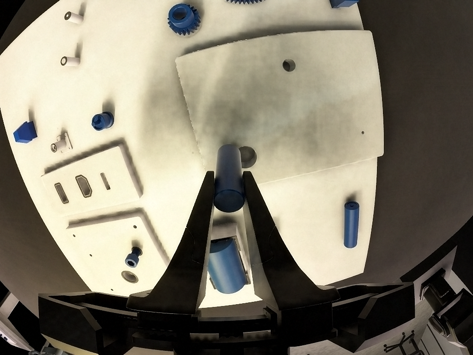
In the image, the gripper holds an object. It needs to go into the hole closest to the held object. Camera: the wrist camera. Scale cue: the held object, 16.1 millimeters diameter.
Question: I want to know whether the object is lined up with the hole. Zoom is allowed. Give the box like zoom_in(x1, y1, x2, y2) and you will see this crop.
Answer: zoom_in(170, 110, 290, 230)
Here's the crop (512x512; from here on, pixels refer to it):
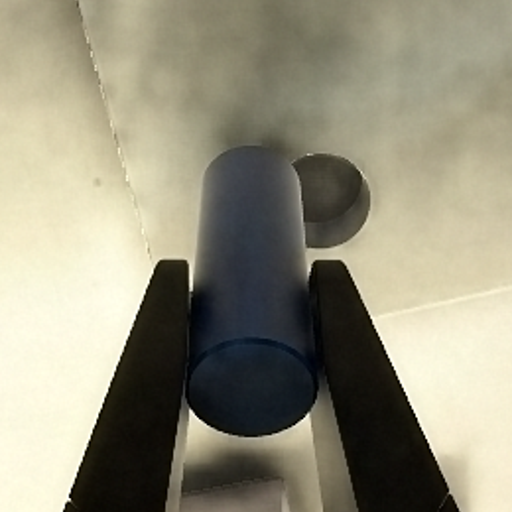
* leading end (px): [250, 188]
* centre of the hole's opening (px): [321, 201]
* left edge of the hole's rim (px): [271, 205]
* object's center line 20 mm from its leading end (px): [250, 256]
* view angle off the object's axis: 30 degrees
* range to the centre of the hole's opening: 15.8 cm
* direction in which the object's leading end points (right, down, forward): [-0.03, -0.58, 0.81]
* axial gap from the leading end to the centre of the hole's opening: 5 mm
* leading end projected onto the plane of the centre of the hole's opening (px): [250, 179]
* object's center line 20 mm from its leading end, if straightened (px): [248, 228]
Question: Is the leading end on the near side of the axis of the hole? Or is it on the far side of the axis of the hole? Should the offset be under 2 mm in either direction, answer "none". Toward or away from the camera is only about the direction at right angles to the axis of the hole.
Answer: near side
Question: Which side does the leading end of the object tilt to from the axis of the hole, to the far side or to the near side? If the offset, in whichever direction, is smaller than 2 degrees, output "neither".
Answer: near side
